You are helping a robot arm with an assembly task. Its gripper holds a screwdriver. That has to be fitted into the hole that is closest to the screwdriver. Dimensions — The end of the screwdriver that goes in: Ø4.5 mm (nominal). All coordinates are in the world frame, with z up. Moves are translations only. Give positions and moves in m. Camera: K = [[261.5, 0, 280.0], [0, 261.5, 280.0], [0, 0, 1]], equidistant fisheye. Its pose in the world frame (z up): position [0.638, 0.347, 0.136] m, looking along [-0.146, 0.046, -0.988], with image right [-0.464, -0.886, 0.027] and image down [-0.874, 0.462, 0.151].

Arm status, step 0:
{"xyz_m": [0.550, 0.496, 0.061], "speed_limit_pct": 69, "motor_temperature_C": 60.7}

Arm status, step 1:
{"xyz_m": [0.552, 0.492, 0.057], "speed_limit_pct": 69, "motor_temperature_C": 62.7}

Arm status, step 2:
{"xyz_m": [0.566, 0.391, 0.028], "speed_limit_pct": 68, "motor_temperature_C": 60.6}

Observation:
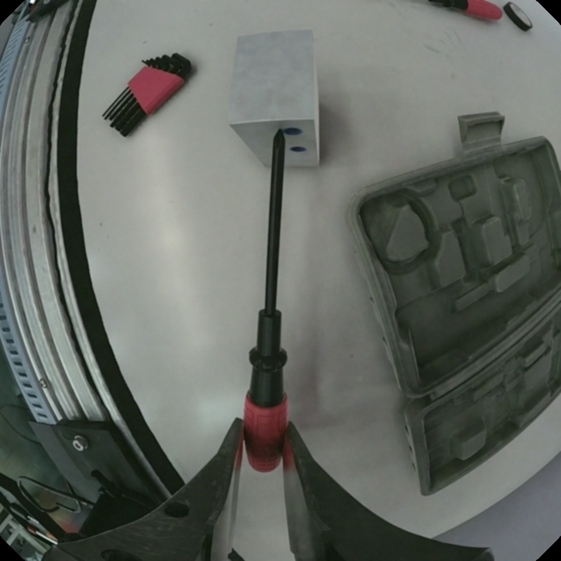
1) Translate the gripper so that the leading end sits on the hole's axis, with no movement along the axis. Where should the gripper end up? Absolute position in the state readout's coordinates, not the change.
[0.564, 0.387, 0.026]
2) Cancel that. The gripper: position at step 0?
[0.550, 0.496, 0.061]
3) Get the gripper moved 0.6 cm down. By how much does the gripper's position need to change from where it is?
[0.000, 0.000, -0.006]
